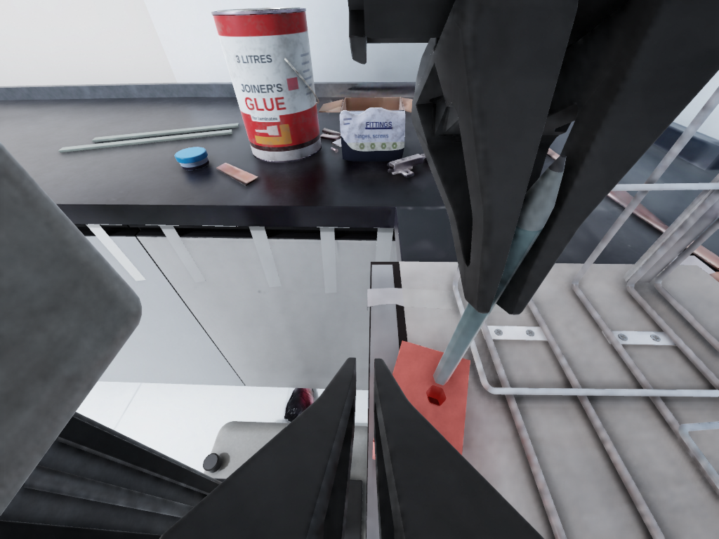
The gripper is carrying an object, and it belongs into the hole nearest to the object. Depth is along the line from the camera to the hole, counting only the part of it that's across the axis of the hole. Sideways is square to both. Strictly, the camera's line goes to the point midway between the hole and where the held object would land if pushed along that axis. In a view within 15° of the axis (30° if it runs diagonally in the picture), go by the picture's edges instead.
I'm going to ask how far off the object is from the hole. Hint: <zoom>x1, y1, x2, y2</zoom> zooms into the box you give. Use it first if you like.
<zoom>400, 340, 500, 440</zoom>
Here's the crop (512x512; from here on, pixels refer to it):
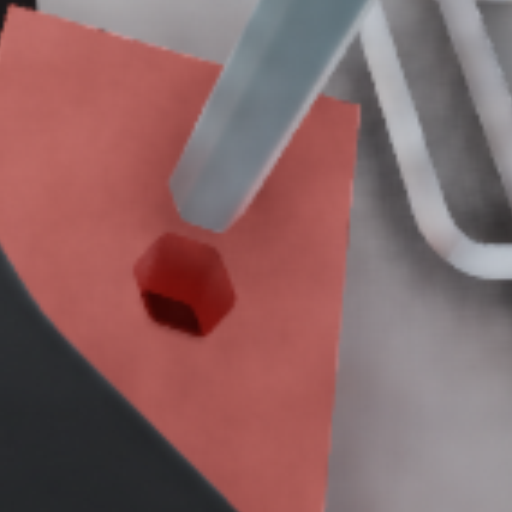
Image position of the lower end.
(206, 195)
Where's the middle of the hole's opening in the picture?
(184, 283)
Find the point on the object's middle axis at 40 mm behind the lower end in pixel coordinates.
(295, 35)
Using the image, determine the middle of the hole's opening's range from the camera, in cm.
18.5 cm
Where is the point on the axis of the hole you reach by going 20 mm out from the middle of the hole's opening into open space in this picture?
(216, 207)
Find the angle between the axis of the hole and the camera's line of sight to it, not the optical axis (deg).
24.6°
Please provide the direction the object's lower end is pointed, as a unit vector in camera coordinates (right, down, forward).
[0.01, 0.66, 0.75]
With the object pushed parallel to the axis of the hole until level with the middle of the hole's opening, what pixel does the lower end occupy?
(192, 230)
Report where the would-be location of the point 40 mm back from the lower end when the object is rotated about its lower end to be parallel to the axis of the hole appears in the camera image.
(282, 7)
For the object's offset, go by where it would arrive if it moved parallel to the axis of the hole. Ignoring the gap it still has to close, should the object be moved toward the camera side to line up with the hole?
Yes
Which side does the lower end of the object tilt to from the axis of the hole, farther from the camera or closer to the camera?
Farther
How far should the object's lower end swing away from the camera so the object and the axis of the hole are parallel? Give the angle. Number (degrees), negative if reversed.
-3.2
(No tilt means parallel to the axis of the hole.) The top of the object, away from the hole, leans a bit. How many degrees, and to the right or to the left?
2.8° to the right
